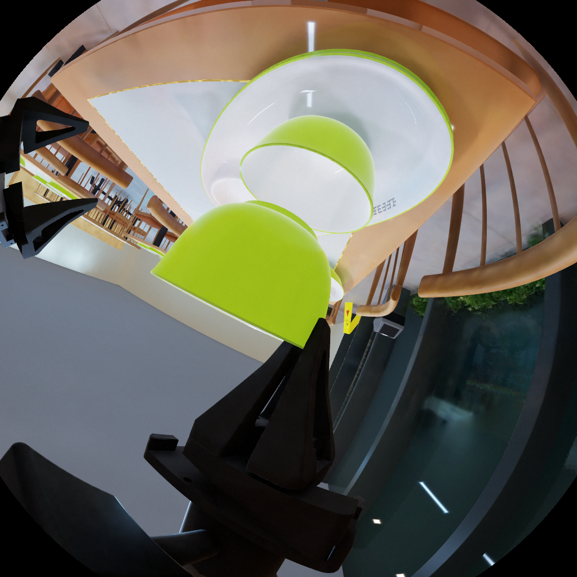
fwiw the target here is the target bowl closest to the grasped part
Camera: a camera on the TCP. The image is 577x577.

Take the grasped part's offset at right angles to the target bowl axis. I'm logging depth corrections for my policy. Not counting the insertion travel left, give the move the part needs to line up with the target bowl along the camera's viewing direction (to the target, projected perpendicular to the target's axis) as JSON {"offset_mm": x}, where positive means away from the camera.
{"offset_mm": 14.0}

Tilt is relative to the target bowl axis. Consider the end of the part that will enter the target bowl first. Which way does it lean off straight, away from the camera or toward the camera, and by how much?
Away from the camera, 4°

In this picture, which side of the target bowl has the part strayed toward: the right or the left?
It has strayed toward the left.

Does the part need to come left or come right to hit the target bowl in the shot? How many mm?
Right, 6.9 mm

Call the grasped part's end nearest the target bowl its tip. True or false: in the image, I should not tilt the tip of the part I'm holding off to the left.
False
